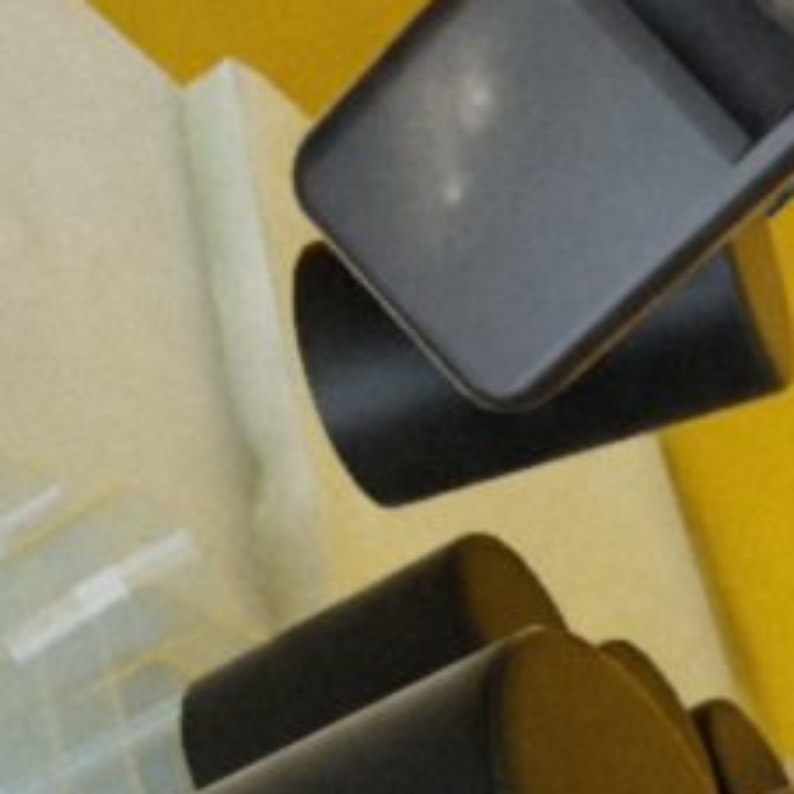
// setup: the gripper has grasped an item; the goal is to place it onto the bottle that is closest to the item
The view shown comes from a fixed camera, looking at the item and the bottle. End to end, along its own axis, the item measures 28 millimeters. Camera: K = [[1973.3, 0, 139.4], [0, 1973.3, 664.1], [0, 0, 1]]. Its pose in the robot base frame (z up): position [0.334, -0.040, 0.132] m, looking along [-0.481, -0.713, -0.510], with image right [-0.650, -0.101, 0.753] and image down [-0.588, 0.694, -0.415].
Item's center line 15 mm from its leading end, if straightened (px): (542,262)
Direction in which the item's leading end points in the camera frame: [-0.85, 0.24, 0.47]
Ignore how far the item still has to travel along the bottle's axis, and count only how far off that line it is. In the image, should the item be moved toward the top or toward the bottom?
Bottom
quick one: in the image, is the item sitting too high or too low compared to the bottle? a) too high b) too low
a
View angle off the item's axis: 71°
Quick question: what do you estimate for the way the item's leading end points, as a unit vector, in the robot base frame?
[0.19, -0.08, -0.98]
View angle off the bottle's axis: 61°
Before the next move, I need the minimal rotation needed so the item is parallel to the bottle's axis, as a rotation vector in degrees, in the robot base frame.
[5, 11, 0]
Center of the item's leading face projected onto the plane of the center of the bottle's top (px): (136,508)
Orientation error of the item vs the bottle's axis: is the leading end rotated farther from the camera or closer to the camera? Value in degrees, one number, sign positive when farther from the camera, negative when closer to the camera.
-1
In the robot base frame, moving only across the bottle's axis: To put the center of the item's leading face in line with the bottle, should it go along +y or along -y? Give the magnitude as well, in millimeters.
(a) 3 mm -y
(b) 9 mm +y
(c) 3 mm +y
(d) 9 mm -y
c
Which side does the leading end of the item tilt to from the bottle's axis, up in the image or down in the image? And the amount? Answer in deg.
12° up
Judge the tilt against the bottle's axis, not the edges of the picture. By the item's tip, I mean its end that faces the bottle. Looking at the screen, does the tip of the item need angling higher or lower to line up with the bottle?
Lower
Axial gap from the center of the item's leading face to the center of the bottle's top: 20 mm
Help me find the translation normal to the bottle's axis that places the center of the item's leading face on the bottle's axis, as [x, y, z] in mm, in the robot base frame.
[-3.0, 3.0, 0.0]
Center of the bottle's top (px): (158,559)
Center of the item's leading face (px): (356,375)
